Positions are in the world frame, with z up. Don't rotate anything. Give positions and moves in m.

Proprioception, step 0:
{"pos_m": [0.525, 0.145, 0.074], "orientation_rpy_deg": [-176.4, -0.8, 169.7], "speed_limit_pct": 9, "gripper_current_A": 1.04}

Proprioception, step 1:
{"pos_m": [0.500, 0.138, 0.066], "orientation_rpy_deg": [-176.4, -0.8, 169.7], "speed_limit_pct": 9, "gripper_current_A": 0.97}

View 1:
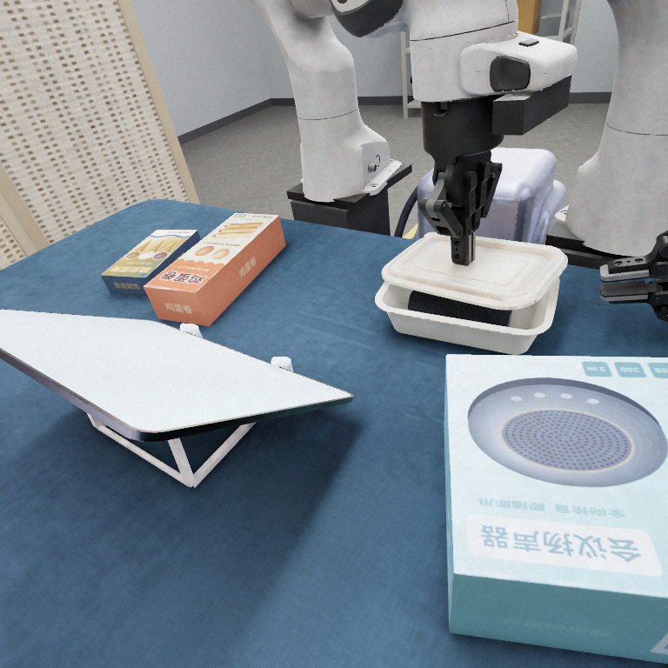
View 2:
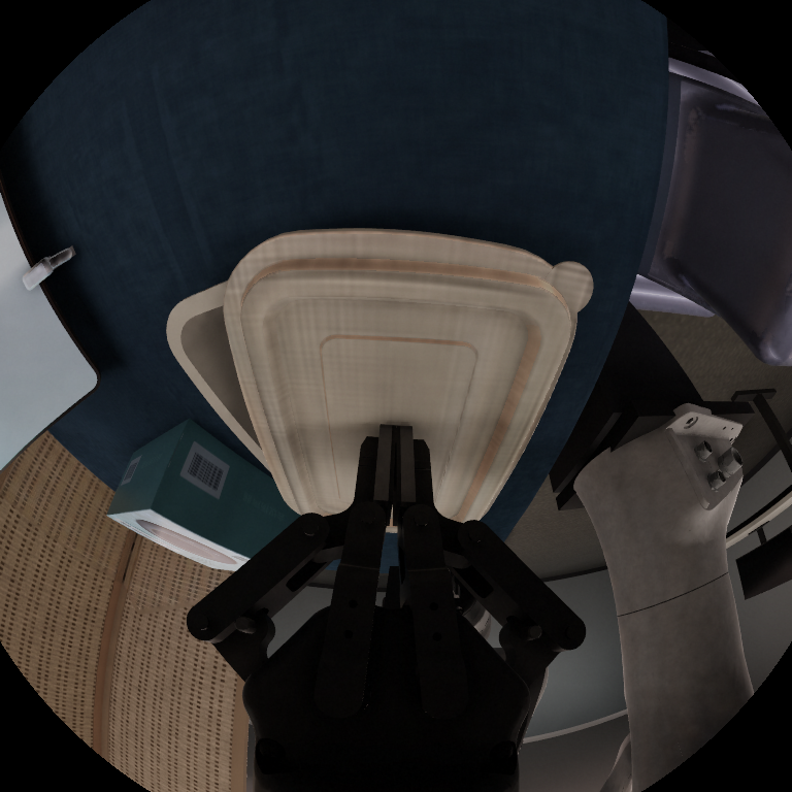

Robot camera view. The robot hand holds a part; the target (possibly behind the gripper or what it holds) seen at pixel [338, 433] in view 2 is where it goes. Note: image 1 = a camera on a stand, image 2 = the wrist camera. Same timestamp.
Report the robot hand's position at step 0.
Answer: [0.525, 0.145, 0.074]
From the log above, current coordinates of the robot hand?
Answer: [0.500, 0.138, 0.066]
